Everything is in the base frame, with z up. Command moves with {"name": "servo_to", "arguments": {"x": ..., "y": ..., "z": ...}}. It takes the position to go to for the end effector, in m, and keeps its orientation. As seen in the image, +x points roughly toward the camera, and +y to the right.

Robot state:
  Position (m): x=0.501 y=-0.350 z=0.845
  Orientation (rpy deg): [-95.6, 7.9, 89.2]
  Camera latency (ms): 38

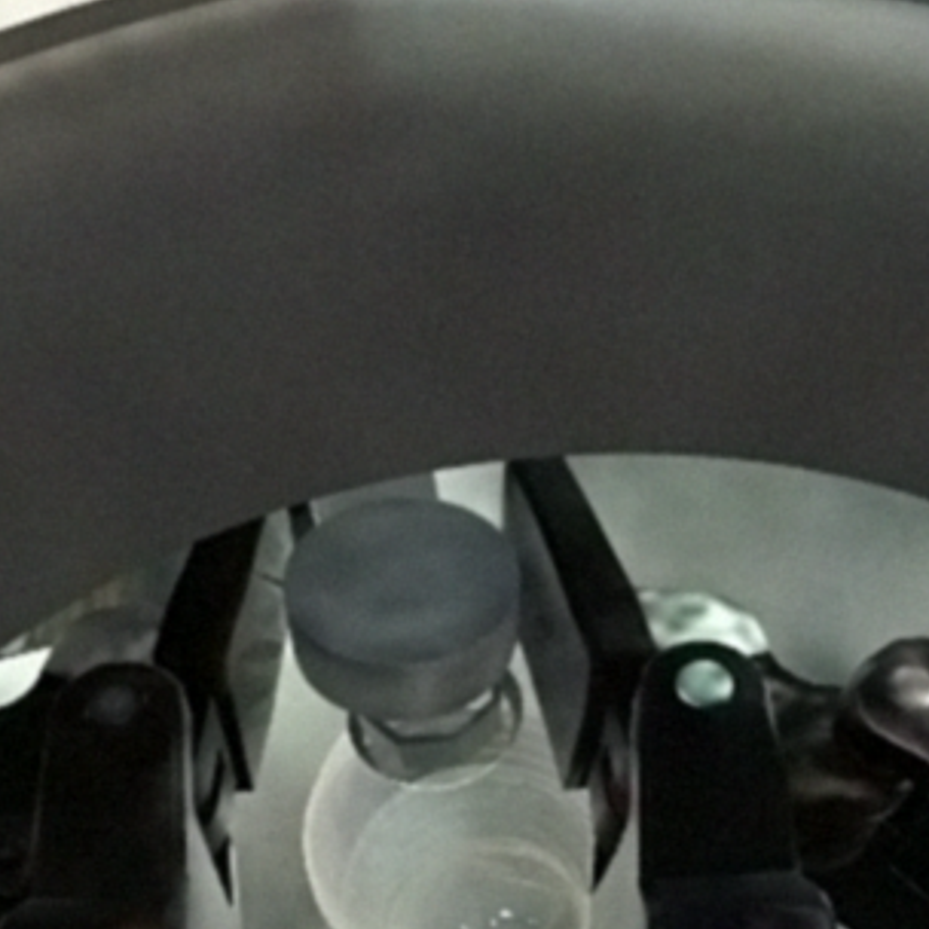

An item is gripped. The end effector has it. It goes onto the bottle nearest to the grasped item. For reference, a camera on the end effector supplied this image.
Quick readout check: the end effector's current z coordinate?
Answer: 0.845
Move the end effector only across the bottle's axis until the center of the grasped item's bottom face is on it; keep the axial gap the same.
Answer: {"name": "servo_to", "arguments": {"x": 0.496, "y": -0.349, "z": 0.845}}
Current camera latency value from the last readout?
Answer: 38 ms
